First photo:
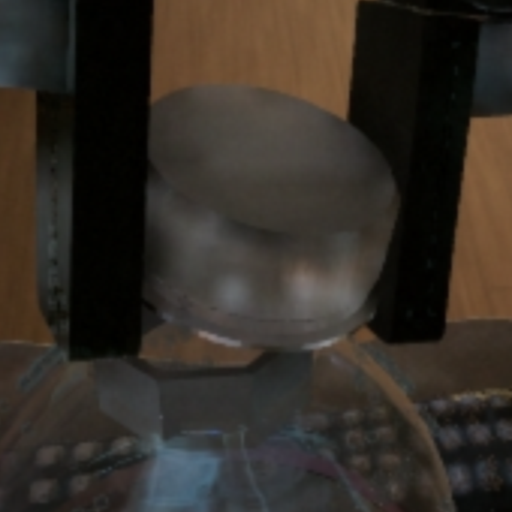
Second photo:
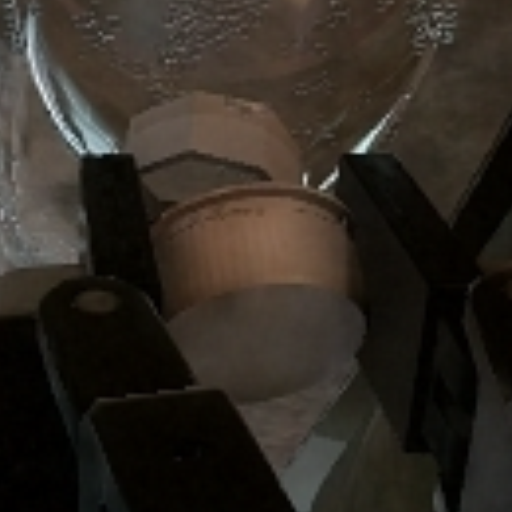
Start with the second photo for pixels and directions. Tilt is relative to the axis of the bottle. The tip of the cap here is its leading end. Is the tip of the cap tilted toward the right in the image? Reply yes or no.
no
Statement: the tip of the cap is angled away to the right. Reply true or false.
false
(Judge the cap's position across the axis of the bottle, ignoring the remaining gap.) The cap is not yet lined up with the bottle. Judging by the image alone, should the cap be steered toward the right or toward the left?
Toward the left
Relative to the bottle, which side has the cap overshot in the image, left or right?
Right
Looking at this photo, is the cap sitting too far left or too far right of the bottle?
It's sitting too far right.
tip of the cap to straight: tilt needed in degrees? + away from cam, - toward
+4°
